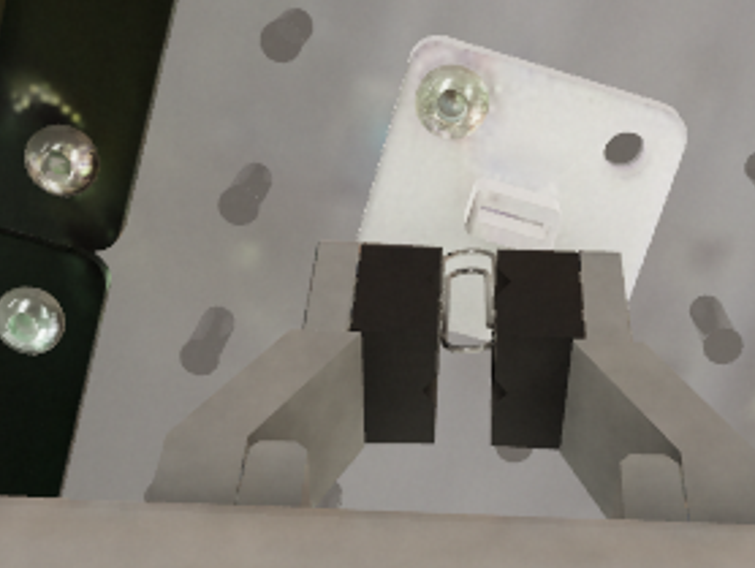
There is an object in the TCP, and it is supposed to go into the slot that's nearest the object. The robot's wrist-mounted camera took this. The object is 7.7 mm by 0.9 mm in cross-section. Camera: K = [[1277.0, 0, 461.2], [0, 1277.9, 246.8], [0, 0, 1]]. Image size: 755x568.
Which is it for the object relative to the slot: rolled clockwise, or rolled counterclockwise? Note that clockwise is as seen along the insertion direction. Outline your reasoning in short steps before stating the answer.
Across its leading end, its midline runs from [447, 252] to [489, 248]
Matched to the slot, that would run from [447, 244] to [489, 256]
So it's rolled about 22° counterclockwise
So: Counterclockwise
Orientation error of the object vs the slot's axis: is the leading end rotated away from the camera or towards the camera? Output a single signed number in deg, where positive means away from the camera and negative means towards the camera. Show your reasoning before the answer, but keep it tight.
If it were straight, the object would be seen about 18° from end-on
It's seen about 18° from end-on
Its tail end leans 18 - 18 = 0°
So: 0
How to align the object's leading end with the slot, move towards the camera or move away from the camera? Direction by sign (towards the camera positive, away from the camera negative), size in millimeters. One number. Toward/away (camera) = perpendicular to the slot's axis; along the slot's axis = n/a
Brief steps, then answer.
Leading end at [468, 250], slot at [513, 223]
Gap along the axis ≈ 3.7 mm
Pushed straight in, it lands at [468, 242]
Its miss has a component of 17.1 px away from the camera
Scale that way ≈ 6.98 px/mm
Offset = 17.1 / 6.98 = 2.4 mm
So: 2.4
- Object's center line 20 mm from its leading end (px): [467, 303]
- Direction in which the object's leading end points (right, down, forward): [0.01, -0.31, 0.95]
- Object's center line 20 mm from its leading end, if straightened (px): [467, 303]
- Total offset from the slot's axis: 6.7 mm
